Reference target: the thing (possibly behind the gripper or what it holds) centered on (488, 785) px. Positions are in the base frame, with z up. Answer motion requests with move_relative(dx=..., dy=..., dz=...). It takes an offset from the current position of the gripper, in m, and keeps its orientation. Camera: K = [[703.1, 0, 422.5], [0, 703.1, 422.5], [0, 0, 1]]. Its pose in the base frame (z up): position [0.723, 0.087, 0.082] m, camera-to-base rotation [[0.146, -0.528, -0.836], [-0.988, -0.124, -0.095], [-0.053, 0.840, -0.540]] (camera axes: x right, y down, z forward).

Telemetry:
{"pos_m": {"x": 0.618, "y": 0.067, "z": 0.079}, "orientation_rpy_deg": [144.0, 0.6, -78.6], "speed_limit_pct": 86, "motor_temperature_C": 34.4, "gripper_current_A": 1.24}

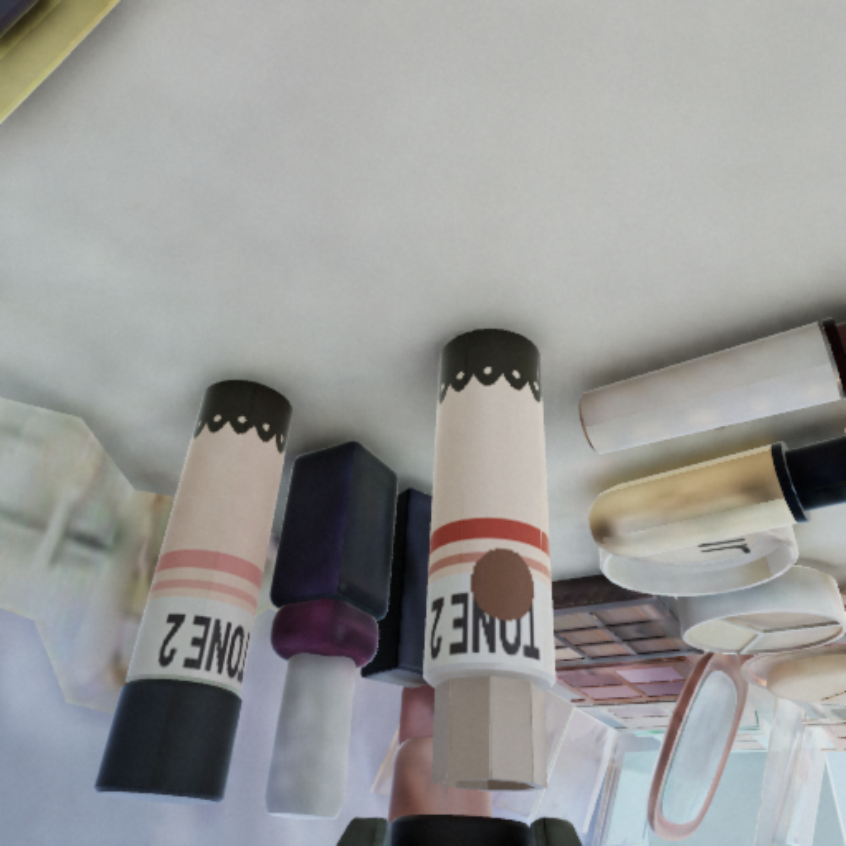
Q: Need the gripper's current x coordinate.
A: 0.618 m
